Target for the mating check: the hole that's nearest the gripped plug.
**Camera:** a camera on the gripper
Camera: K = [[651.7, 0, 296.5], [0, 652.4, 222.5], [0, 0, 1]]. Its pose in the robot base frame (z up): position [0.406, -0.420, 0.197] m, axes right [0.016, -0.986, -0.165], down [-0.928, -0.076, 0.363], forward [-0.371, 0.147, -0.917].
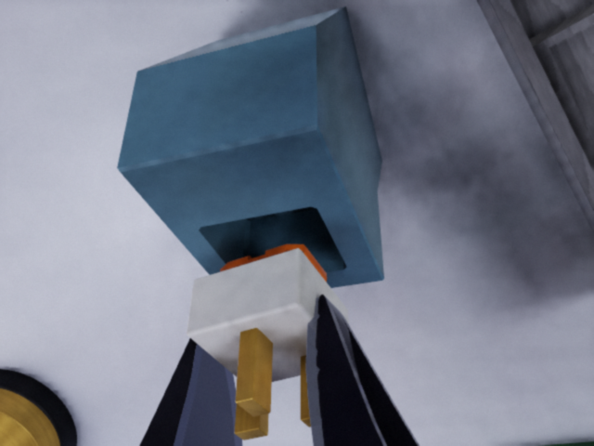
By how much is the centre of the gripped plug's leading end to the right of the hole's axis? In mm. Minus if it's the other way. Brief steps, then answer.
Leading end at [273, 270], hole at [275, 249]
Gap along the axis ≈ 3.5 mm
Pushed straight in, it lands at [274, 257]
Its miss has a component of 1.7 px left
Scale that way ≈ 4.36 px/mm
Offset = 1.7 / 4.36 = 0.4 mm
=> -0.4
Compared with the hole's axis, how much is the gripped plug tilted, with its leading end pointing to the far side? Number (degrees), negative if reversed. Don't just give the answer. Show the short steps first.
Leading end at [273, 270]
30 mm back along its center line: [269, 392]
If it were straight, that would be at [269, 399]
The difference has a component of 5.8 px to the near side
At about 1.73 px/mm, that's 5.8 / 1.73 = 3.4 mm
Its tail end leans asin(3.4 / 30) = 7° that way, so its leading end points to the far side
=> 7
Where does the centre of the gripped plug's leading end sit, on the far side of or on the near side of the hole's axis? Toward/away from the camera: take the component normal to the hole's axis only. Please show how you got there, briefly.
Leading end at [273, 270], hole at [275, 249]
Gap along the axis ≈ 3.5 mm
Pushed straight in, it lands at [274, 257]
Its miss has a component of 7.9 px to the far side
Scale that way ≈ 2.29 px/mm
Offset = 7.9 / 2.29 = 3.4 mm
=> far side
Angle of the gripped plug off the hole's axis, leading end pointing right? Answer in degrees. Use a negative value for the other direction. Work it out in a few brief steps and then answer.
Leading end at [273, 270]
30 mm back along its center line: [269, 392]
If it were straight, that would be at [269, 399]
The difference has a component of 0.6 px left
At about 4.99 px/mm, that's 0.6 / 4.99 = 0.1 mm
Its tail end leans asin(0.1 / 30) = 0° that way
=> 0
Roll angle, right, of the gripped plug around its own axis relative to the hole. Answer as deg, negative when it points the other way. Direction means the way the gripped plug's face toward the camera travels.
-8
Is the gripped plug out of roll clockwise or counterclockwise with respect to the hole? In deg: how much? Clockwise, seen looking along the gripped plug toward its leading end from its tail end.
counterclockwise, 8 degrees
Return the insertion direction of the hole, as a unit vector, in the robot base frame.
[0.56, 0.14, -0.82]
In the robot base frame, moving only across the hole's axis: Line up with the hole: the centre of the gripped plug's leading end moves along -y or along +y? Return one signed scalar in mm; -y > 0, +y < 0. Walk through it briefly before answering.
Move right ≈ 0.4 mm, along [-0.02, -0.98, -0.18]
Move to the far side ≈ -3.4 mm, along [-0.83, 0.12, -0.54]
y: 0.4 × -0.98 + -3.4 × 0.12 = -0.8 mm
=> 0.8
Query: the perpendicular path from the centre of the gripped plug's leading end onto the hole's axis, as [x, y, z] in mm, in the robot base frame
[2.8, -0.8, 1.8]
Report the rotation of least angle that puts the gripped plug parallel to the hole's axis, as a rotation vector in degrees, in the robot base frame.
[0, -6, -1]
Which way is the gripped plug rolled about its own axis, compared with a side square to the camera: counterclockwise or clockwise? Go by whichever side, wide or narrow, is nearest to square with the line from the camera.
counterclockwise
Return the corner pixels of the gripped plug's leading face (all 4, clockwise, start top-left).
[214, 263], [300, 237], [331, 277], [249, 300]
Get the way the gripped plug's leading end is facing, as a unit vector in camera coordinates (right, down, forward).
[0.01, -0.76, 0.65]
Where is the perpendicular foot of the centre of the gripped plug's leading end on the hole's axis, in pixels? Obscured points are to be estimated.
[275, 262]
